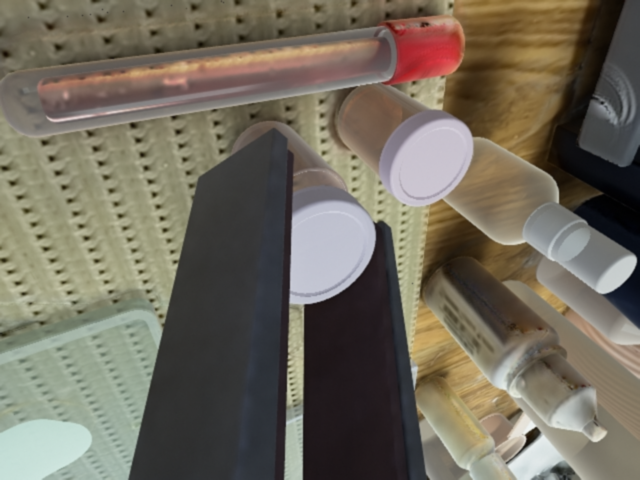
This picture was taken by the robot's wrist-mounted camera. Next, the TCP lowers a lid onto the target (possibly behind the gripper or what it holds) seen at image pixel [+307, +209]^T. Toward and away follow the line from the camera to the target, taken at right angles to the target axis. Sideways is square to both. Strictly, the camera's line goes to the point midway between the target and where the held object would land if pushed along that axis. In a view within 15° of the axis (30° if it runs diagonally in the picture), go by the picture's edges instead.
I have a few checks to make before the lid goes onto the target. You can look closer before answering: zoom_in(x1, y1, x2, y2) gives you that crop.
zoom_in(130, 100, 400, 370)
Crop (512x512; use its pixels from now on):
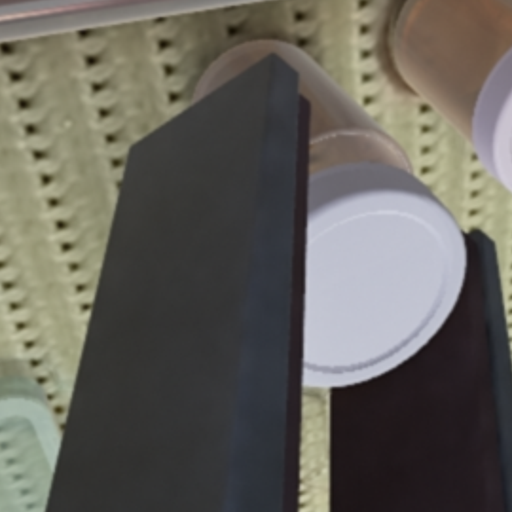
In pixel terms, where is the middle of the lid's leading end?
(340, 265)
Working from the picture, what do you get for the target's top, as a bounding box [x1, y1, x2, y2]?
[254, 127, 415, 281]
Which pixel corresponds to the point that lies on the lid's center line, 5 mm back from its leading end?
(360, 292)
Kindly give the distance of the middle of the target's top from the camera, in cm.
10.7 cm
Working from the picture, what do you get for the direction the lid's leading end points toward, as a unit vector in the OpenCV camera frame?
[-0.41, -0.54, 0.74]
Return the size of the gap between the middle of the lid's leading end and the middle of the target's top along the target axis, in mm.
17 mm
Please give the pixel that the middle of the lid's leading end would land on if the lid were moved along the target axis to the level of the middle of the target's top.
(284, 185)
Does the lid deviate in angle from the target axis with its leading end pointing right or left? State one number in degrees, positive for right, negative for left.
-1
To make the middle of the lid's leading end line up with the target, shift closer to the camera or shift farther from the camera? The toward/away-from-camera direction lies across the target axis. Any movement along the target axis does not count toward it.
Farther
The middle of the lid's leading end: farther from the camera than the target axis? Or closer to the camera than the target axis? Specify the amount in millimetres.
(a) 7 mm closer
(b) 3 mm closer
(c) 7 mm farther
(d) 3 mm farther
a
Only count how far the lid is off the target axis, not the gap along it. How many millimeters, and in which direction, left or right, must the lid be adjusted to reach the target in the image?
3 mm, right
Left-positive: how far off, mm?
3 mm
